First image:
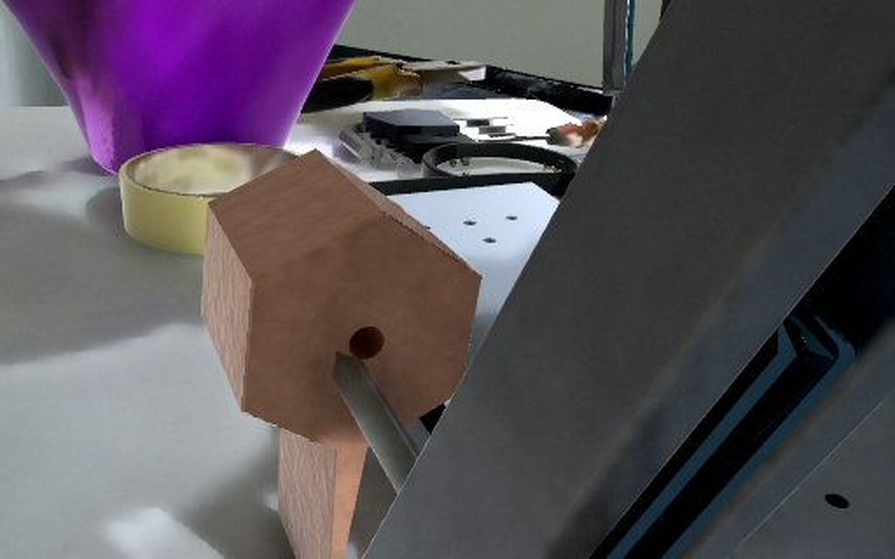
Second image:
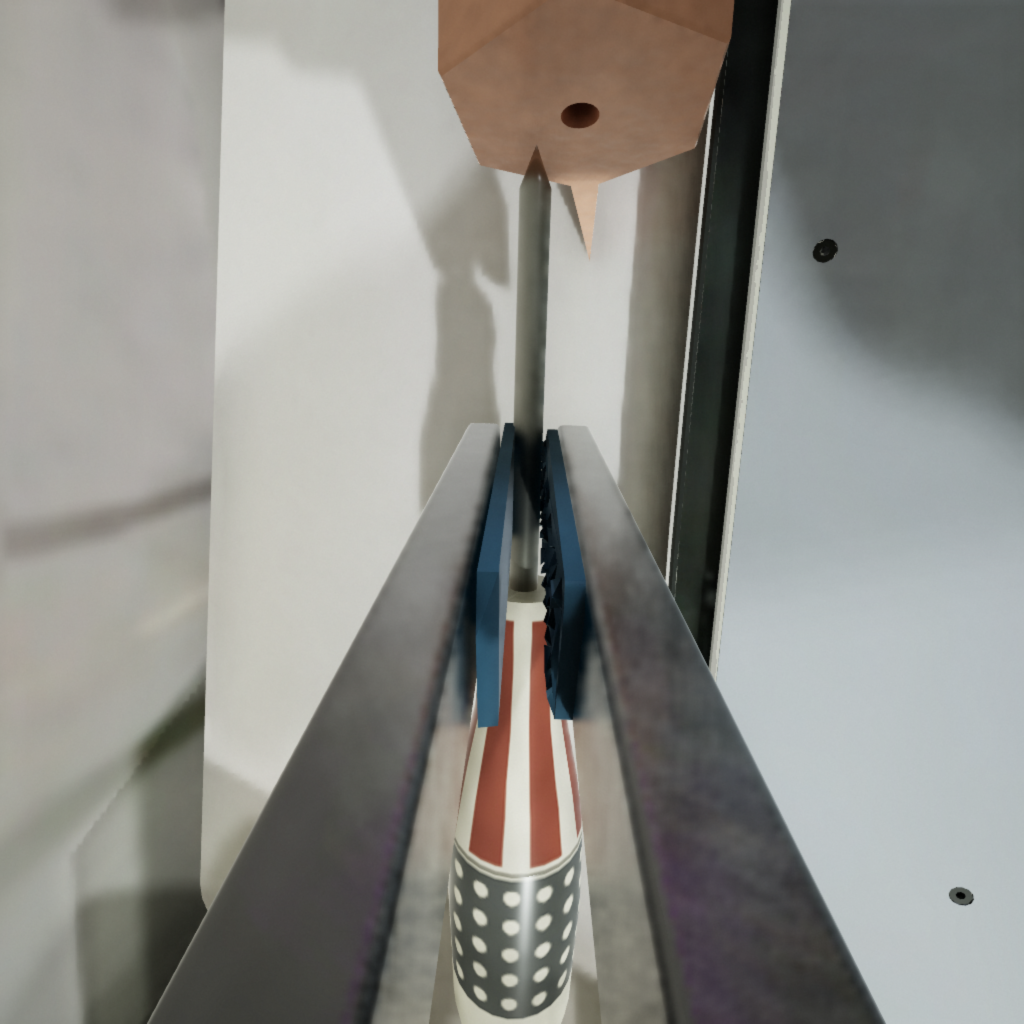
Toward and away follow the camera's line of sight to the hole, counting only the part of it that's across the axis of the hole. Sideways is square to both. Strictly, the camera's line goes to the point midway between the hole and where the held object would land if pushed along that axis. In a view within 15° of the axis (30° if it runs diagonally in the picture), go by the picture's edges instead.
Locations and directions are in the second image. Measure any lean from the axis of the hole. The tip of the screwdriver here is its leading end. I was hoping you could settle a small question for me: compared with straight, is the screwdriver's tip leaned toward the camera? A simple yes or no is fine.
Yes
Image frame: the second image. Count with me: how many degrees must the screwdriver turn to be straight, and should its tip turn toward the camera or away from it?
2.0 degrees, away from the camera.
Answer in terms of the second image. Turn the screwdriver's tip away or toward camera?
away
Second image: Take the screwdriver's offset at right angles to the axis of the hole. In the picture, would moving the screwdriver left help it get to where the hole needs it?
No
